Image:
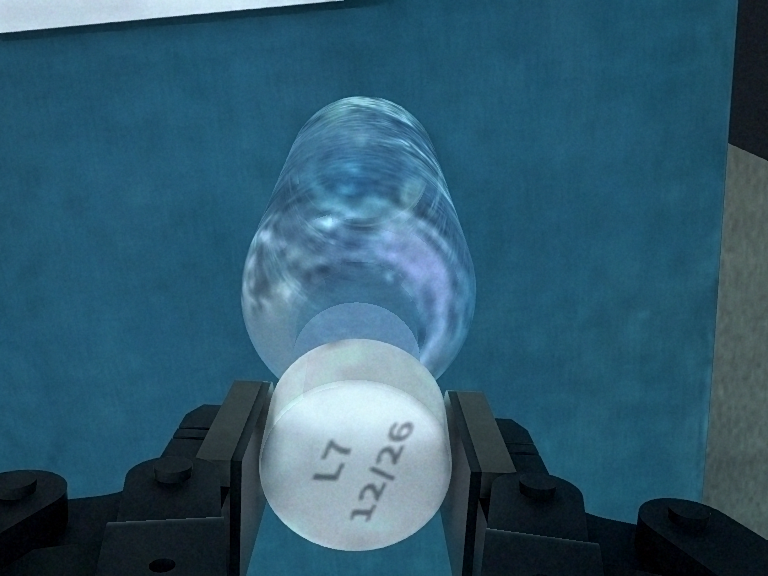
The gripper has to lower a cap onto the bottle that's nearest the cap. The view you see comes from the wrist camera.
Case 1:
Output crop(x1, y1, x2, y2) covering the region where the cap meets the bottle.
crop(230, 180, 540, 490)
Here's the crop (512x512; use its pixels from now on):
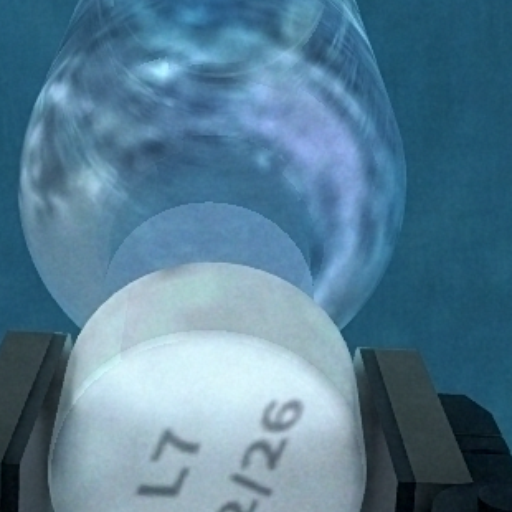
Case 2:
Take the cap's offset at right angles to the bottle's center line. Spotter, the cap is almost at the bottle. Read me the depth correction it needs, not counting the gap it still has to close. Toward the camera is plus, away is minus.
+1.9 mm
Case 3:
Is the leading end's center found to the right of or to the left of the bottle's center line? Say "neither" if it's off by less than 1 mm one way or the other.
neither
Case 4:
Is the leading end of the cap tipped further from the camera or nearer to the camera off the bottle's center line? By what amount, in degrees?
further, 1°
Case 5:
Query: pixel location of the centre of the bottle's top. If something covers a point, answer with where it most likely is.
x=209, y=301
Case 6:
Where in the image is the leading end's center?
x=210, y=396
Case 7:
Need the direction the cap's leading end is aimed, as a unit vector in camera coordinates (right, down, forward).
[-0.02, -0.32, 0.95]
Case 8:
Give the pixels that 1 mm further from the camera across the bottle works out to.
7.4
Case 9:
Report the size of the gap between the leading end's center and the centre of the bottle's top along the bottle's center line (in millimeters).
20.5 mm
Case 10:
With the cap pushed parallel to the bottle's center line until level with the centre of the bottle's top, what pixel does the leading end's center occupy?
x=211, y=315
